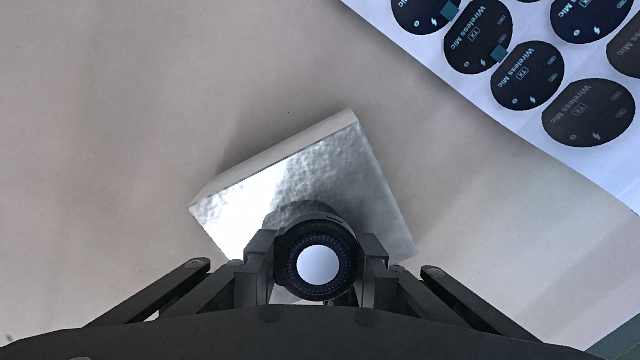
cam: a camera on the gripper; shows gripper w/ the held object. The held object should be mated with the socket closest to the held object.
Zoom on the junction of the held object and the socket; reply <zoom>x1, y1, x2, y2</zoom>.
<zoom>200, 140, 390, 330</zoom>
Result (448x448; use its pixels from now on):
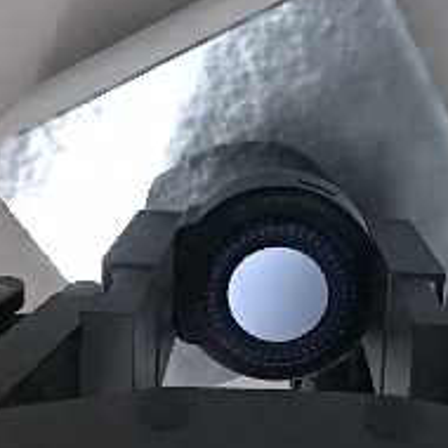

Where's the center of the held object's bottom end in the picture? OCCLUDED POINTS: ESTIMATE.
(271, 258)

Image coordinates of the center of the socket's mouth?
(245, 226)

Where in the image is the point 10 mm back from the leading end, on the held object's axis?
(271, 287)

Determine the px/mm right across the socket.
6.1

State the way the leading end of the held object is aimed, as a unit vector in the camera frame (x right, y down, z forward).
[-0.01, -0.15, 0.99]

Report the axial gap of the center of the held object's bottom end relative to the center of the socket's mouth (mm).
6.4

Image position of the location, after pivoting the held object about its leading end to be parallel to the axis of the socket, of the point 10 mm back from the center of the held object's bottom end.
(270, 303)

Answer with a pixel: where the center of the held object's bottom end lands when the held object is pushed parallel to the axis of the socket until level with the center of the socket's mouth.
(272, 234)

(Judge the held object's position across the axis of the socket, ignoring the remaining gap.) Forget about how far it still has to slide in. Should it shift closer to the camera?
Yes

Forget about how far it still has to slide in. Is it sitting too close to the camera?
No

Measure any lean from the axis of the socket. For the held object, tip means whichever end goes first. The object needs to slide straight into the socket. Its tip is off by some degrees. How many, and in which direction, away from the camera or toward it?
14.9 degrees, away from the camera.
